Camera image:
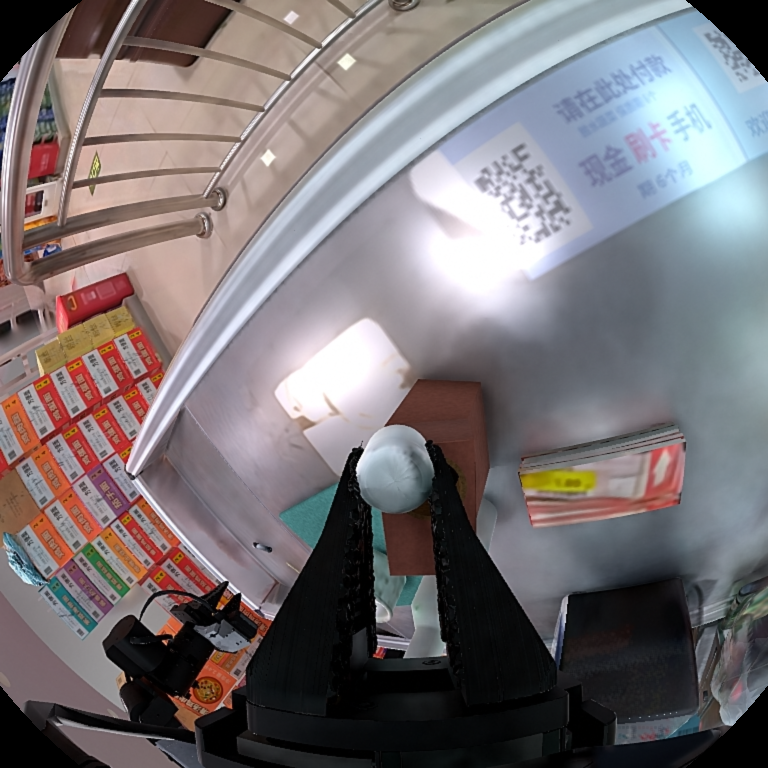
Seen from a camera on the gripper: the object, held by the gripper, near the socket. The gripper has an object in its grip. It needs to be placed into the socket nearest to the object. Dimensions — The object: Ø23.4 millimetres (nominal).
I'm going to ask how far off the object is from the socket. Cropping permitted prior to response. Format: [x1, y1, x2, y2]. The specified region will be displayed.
[240, 290, 510, 560]
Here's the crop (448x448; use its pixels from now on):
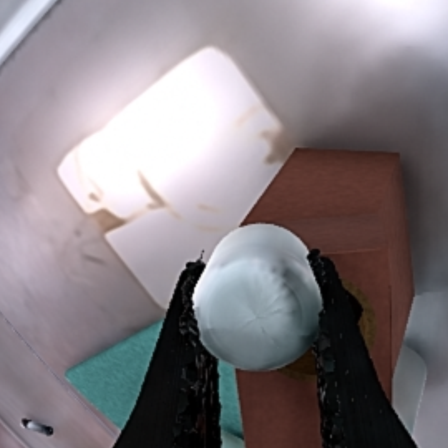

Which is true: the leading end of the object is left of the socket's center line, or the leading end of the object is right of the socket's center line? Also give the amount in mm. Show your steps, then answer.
Leading end at (261, 275), socket at (314, 329)
Gap along the axis ≈ 7.3 mm
Pushed straight in, it lands at (264, 264)
Its miss has a component of 60.7 px left
Scale that way ≈ 4.25 px/mm
Offset = 60.7 / 4.25 = 14.3 mm
Final answer: 14.3 mm left

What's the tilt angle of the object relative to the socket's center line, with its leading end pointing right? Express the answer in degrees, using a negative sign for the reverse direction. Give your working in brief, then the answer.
Leading end at (261, 275)
20 mm back along its center line: (257, 304)
If it were straight, that would be at (248, 313)
The difference has a component of 8.0 px right
At about 5.39 px/mm, that's 8.0 / 5.39 = 1.5 mm
Its tail end leans asin(1.5 / 20) = 4° that way, so its leading end points left
Final answer: -4

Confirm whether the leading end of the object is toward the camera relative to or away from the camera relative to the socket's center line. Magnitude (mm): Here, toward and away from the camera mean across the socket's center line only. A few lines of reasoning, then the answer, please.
Leading end at (261, 275), socket at (314, 329)
Gap along the axis ≈ 7.3 mm
Pushed straight in, it lands at (264, 264)
Its miss has a component of 55.4 px toward the camera
Scale that way ≈ 3.88 px/mm
Offset = 55.4 / 3.88 = 14.3 mm
Final answer: 14.3 mm toward

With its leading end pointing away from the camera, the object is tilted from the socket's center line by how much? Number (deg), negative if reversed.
6

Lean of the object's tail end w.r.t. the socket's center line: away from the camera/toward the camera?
toward

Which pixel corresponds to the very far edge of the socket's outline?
(304, 374)

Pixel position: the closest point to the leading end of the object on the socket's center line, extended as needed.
(313, 343)
